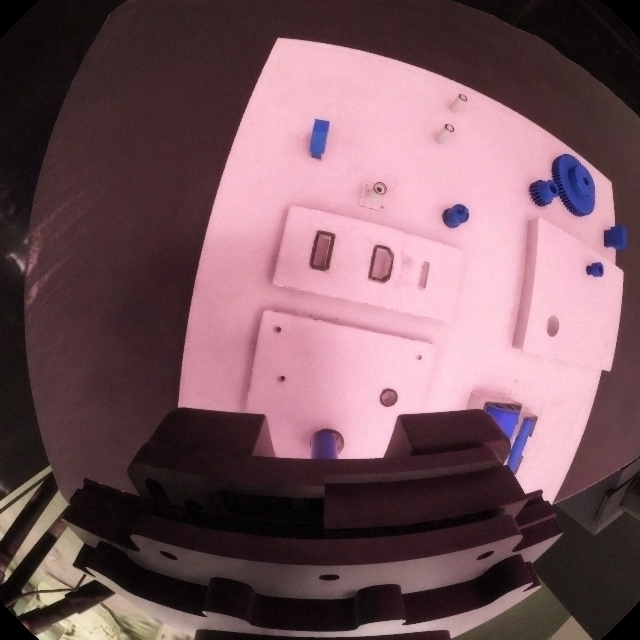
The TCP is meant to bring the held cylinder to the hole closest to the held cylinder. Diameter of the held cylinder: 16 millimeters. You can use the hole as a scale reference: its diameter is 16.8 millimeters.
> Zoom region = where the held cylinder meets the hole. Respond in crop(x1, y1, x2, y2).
crop(270, 400, 370, 500)
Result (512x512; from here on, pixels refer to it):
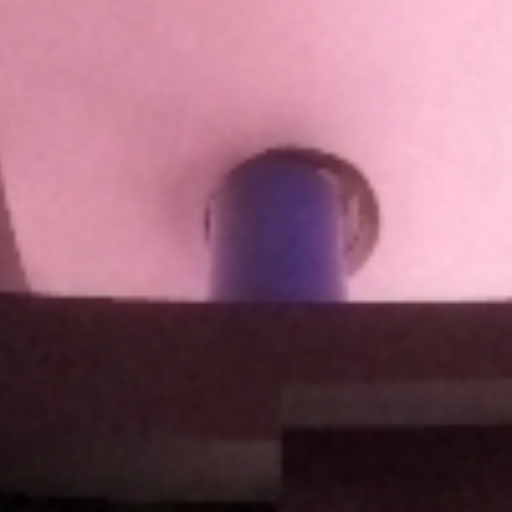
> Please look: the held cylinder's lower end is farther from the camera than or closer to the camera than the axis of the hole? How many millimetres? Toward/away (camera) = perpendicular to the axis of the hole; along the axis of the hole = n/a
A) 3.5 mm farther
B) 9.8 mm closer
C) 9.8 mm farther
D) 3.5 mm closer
D
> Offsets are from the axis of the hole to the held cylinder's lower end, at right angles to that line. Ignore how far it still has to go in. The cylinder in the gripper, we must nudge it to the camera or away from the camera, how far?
Away from the camera, 3.5 mm.
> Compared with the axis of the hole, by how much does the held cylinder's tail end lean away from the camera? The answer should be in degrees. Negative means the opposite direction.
+1
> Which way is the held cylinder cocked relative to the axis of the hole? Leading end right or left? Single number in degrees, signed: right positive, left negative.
+4
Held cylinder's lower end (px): [275, 211]
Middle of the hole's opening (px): [293, 223]
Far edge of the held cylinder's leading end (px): [285, 264]
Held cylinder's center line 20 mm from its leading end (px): [276, 294]
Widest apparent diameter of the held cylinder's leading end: 129 px
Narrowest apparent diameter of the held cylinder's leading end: 109 px
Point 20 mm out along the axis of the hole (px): [308, 302]
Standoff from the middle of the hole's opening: 2.3 mm
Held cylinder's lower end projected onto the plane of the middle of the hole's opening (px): [274, 203]
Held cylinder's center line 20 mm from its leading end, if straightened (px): [288, 290]
